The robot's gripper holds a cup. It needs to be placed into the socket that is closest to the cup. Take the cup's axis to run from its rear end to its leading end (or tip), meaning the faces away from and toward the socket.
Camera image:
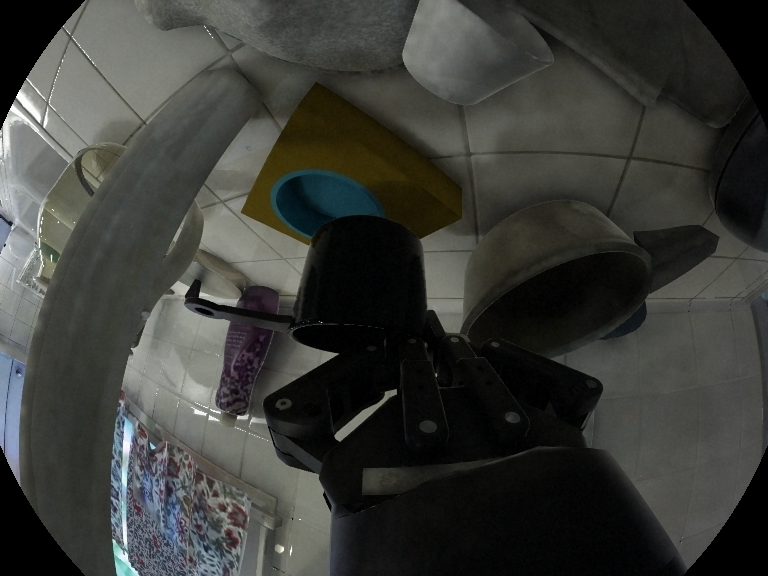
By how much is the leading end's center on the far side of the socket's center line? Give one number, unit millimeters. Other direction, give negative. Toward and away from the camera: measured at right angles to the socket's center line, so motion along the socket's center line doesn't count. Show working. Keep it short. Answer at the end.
Leading end at (367, 247), socket at (326, 213)
Gap along the axis ≈ 25.4 mm
Pushed straight in, it lands at (374, 216)
Its miss has a component of 9.8 px toward the camera
Scale that way ≈ 0.87 px/mm
Offset = 9.8 / 0.87 = 11.3 mm
So: -11.3
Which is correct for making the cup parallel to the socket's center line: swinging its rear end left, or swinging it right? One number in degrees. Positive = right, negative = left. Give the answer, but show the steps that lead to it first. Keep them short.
Leading end at (367, 247)
50 mm back along its center line: (359, 324)
If it were straight, that would be at (351, 323)
The difference has a component of 8.2 px right
At about 1.79 px/mm, that's 8.2 / 1.79 = 4.6 mm
Its rear end leans asin(4.6 / 50) = 5° that way, so its leading end points left
So: -5
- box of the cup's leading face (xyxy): [313, 212, 422, 272]
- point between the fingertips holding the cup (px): (417, 324)
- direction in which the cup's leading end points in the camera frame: [0.06, -0.91, 0.41]
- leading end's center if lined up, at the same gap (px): (316, 243)
